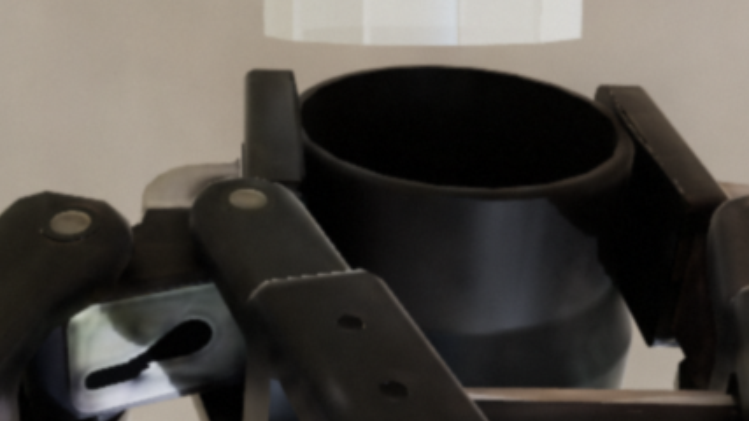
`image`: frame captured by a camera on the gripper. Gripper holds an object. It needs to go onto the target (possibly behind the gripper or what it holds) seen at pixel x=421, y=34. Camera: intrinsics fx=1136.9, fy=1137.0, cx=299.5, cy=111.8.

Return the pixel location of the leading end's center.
(456, 119)
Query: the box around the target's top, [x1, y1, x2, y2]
[265, 25, 580, 46]
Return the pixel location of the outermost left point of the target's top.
(266, 33)
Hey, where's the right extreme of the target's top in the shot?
(581, 36)
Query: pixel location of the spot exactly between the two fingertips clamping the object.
(438, 129)
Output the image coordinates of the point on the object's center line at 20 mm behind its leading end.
(445, 249)
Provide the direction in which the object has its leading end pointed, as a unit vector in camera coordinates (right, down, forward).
[0.02, -0.93, -0.37]
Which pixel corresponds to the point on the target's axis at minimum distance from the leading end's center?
(420, 121)
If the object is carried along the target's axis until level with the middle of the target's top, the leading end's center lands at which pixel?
(458, 33)
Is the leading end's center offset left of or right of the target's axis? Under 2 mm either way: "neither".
Right
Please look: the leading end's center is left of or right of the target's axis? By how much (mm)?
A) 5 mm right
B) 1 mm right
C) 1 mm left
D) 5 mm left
A
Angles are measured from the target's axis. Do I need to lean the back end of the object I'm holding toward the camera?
Yes.
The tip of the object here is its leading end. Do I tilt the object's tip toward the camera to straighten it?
No.
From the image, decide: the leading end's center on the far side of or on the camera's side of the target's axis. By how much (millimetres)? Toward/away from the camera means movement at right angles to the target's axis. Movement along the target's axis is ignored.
Can't tell exactly from this view: probably between 4 mm to the camera's side and 11 mm to the far side. I'd look again from closer, or from another side.
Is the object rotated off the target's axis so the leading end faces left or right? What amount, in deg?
3 degrees right
